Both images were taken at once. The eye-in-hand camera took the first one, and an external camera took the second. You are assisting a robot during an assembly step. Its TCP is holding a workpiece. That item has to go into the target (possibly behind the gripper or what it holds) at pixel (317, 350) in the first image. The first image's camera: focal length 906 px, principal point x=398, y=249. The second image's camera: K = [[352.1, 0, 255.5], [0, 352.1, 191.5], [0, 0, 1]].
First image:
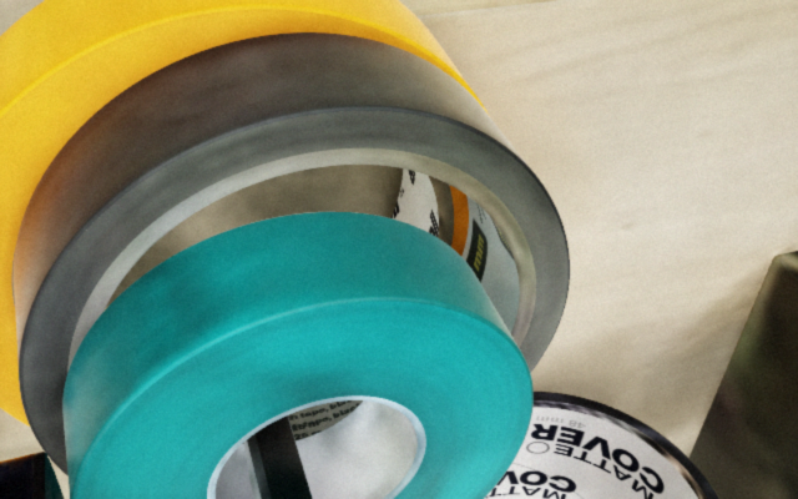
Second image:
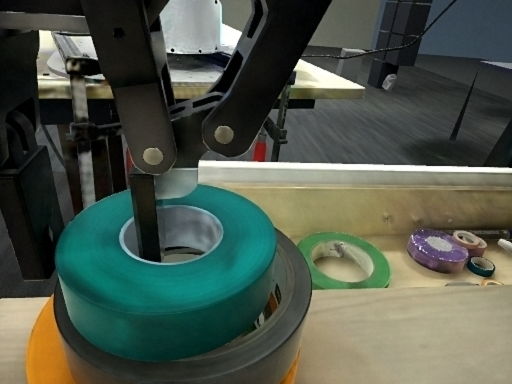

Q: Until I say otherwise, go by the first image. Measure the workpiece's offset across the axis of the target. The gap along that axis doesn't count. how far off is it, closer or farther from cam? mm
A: farther, 3.5 mm
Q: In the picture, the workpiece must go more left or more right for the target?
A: More right
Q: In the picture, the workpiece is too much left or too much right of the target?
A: Too much left
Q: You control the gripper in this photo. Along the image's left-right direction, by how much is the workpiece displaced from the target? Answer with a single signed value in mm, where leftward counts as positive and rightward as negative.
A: +6.2 mm
